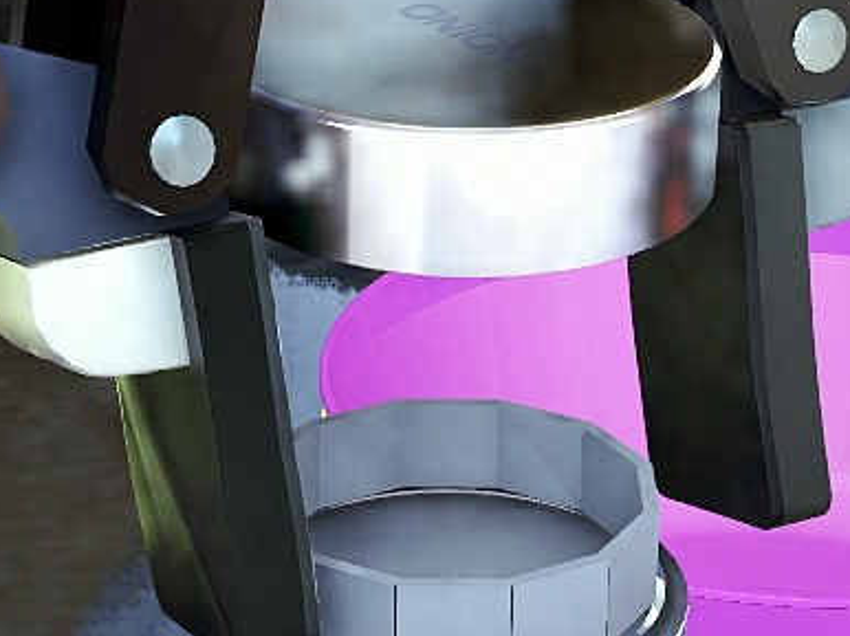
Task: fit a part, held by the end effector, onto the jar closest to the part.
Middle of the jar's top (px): (451, 486)
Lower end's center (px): (462, 173)
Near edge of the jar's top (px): (450, 589)
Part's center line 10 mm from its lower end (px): (464, 64)
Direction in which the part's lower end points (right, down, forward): [-0.02, 0.90, 0.44]
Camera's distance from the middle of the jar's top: 25.2 cm
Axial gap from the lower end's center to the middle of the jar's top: 28.5 mm
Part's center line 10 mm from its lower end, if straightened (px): (464, 63)
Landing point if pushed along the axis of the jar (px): (458, 468)
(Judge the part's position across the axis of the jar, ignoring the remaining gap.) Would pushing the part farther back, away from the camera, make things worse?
Yes
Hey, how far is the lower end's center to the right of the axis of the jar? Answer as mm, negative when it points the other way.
0.6
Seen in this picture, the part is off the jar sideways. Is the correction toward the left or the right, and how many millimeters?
Toward the left, 0.6 mm
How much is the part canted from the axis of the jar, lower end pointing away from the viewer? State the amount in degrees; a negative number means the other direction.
1.8
